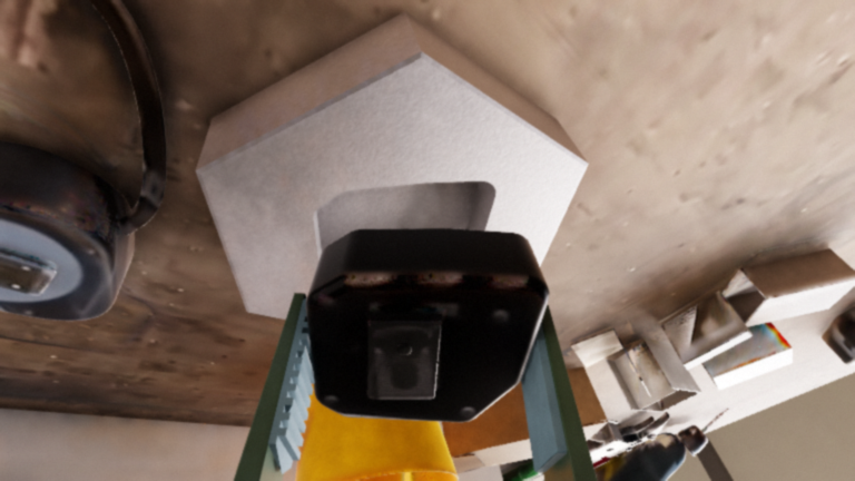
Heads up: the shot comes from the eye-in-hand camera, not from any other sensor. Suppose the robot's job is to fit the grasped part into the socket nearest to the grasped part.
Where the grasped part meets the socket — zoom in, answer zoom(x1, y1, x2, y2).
zoom(250, 20, 610, 380)
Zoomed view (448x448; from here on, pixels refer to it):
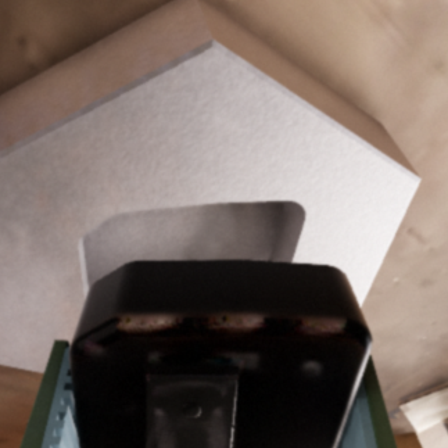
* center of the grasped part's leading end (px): [211, 350]
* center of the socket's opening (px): [190, 280]
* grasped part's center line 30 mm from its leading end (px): [211, 428]
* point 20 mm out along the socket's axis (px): [198, 324]
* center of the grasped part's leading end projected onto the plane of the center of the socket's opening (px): [195, 269]
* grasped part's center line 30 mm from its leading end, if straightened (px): [229, 441]
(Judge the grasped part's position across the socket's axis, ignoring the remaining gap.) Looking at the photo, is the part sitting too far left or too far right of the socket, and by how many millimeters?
Too far right, 3 mm
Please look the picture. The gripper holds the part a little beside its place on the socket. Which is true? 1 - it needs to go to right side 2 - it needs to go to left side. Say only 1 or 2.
2
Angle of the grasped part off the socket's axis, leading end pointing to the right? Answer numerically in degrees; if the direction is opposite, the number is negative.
7.6
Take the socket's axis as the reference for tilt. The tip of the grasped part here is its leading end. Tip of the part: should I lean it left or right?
Left.
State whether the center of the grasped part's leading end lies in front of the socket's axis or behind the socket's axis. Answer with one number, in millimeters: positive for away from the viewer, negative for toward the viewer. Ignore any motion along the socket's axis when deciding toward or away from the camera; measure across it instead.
-5
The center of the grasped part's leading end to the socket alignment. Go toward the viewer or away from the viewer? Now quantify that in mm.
away, 5 mm
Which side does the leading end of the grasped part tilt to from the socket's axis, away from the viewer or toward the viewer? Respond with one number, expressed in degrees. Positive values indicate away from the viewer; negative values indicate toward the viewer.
14.6
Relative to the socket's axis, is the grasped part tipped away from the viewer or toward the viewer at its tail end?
toward
